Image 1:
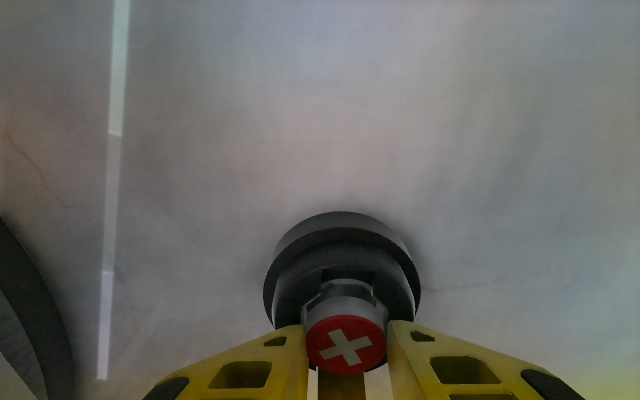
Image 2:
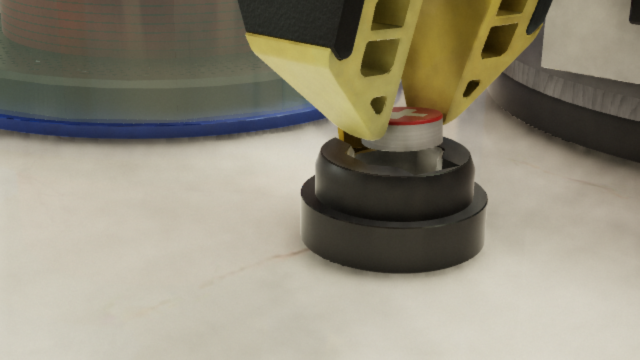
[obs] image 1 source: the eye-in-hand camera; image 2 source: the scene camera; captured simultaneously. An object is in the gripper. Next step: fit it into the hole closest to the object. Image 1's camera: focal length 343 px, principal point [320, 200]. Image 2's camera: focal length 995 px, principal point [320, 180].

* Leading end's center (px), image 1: [343, 324]
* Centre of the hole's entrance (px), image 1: [344, 318]
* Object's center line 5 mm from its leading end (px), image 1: [344, 338]
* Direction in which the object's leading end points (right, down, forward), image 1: [0.02, -0.45, 0.89]
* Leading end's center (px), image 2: [402, 142]
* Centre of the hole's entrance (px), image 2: [399, 152]
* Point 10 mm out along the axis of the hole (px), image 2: [401, 117]
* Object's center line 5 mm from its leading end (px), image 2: [401, 124]
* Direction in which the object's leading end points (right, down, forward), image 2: [0.03, 0.97, 0.25]
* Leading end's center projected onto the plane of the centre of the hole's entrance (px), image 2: [401, 153]
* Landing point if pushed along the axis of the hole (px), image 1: [343, 317]
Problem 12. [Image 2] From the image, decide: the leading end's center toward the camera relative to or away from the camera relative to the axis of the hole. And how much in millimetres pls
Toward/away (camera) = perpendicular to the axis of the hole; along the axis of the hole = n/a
0 mm
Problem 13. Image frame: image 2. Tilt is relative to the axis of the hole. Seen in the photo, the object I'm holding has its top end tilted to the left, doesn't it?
Yes
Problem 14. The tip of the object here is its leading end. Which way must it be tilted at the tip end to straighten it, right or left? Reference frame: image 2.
left
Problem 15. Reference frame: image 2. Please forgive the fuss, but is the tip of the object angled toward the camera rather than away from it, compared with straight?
Yes
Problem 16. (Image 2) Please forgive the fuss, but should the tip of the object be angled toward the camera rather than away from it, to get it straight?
No
